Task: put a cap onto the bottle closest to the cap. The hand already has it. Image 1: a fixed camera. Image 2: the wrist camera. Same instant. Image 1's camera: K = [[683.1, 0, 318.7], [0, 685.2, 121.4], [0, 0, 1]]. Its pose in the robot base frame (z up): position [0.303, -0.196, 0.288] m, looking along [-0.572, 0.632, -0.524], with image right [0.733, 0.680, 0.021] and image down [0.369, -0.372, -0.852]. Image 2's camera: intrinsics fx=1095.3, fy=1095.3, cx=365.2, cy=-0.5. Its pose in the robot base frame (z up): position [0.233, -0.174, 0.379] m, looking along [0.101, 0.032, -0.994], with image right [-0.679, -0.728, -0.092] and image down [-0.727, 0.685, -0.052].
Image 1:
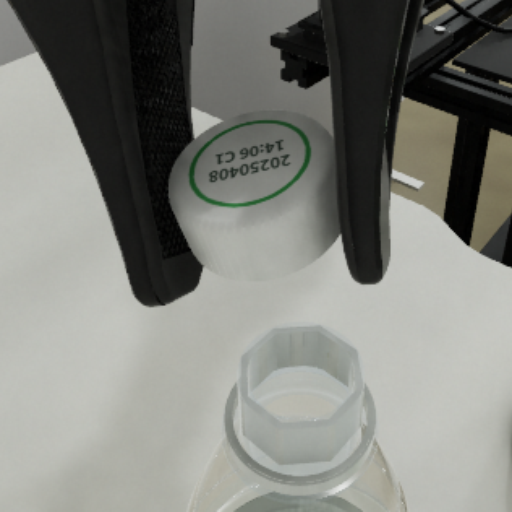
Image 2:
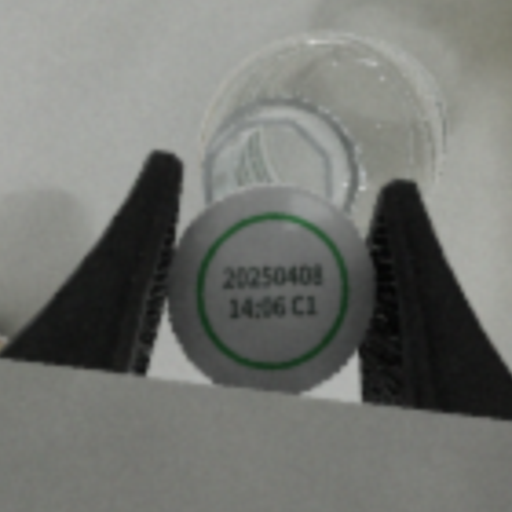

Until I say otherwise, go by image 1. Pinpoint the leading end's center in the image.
(269, 215)
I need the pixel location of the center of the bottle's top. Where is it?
(300, 370)
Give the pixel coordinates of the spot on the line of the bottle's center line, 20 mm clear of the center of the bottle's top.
(301, 298)
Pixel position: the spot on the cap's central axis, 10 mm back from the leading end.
(255, 177)
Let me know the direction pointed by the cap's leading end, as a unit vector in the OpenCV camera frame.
[0.20, 0.76, 0.62]
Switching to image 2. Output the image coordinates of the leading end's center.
(268, 282)
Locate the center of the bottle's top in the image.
(267, 183)
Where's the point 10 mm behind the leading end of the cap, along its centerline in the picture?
(271, 288)
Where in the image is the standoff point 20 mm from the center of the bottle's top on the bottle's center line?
(245, 197)
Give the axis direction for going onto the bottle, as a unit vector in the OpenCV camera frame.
[0.09, 0.05, 0.99]
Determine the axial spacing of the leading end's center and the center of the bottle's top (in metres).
0.0295 m
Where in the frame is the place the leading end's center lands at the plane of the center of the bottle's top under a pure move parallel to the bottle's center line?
(297, 249)
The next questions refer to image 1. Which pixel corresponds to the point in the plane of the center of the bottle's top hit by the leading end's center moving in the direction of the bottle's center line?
(271, 324)
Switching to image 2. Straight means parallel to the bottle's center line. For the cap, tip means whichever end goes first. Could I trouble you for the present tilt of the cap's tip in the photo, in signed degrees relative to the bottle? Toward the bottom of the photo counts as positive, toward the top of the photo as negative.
+7°
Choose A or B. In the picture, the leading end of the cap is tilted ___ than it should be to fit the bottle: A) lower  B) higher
A
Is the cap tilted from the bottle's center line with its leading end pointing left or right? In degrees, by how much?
Left, 13°
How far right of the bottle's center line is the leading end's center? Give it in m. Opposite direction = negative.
+0.0057
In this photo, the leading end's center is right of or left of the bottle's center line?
Right
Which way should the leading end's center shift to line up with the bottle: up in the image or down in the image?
Up
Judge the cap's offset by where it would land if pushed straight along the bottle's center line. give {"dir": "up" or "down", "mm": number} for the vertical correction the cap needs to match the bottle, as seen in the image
{"dir": "up", "mm": 12.1}
